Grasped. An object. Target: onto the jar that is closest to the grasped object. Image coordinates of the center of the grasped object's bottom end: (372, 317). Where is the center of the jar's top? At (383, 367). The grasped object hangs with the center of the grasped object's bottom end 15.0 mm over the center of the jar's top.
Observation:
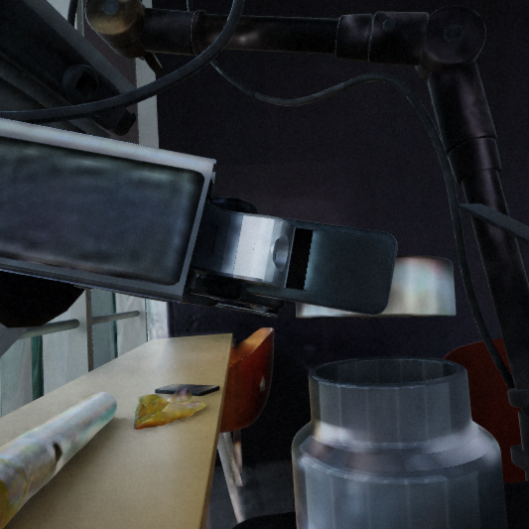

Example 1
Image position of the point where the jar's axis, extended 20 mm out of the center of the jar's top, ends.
(377, 301)
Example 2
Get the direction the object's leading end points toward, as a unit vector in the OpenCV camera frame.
[0.01, 0.99, -0.16]
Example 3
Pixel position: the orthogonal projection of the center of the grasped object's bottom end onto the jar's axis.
(379, 317)
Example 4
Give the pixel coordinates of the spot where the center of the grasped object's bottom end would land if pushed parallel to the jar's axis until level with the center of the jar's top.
(377, 365)
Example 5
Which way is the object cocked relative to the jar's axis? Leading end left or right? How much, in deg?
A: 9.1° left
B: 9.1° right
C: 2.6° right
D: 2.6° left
D
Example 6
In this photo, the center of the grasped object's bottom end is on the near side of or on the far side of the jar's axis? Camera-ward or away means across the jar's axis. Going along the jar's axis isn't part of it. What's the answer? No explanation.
Far side
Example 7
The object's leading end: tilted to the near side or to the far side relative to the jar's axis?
Near side
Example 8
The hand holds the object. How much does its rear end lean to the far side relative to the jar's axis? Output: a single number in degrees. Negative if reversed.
4.5
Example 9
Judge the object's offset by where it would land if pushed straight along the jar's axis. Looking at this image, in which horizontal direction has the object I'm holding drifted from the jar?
To the left.
